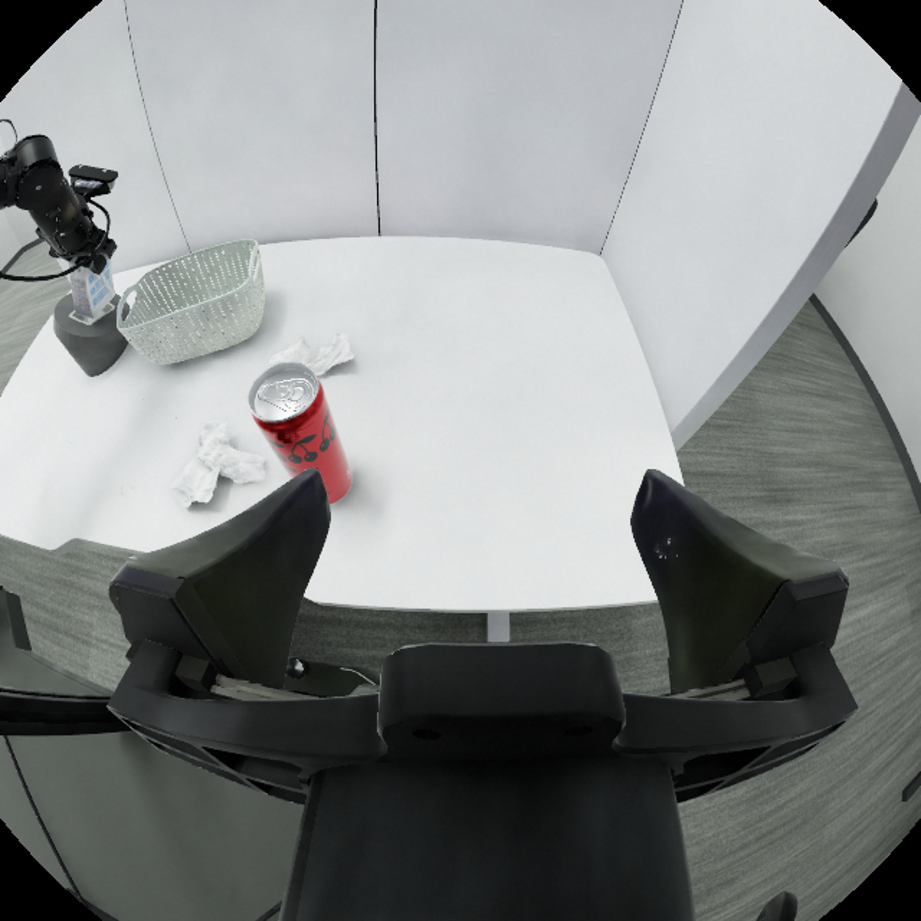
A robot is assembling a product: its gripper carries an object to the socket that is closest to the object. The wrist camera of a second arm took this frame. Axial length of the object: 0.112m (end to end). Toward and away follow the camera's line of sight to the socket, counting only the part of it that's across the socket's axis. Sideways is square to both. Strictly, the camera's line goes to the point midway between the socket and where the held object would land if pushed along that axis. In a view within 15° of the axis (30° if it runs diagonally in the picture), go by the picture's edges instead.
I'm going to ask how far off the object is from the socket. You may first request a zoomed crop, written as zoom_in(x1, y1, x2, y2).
zoom_in(10, 230, 160, 380)
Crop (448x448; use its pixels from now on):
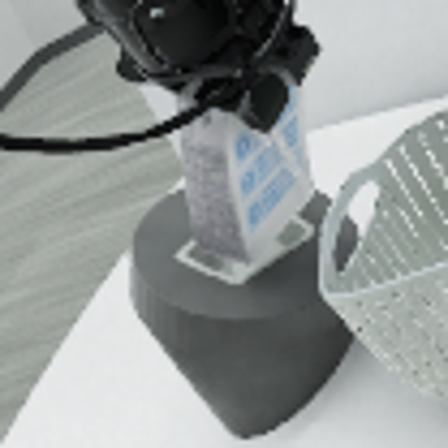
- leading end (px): (257, 222)
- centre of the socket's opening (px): (247, 240)
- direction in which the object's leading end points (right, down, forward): [-0.53, 0.42, 0.74]
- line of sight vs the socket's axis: 56.6 degrees
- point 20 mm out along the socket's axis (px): (251, 208)

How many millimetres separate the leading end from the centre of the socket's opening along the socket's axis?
Unclear from this far: roughly 0 to 24 mm. A closer look would help.
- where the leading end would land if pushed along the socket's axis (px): (254, 240)
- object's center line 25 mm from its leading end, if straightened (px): (263, 182)

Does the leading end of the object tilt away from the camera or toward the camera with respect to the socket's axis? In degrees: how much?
away, 11.6 degrees

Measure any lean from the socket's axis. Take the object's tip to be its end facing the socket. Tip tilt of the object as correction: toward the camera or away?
As correction, the tip should be tilted 11.6° toward the camera.

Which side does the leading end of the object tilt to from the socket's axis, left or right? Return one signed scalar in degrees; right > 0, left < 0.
14.1

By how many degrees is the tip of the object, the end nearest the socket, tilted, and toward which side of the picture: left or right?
14.1° to the right
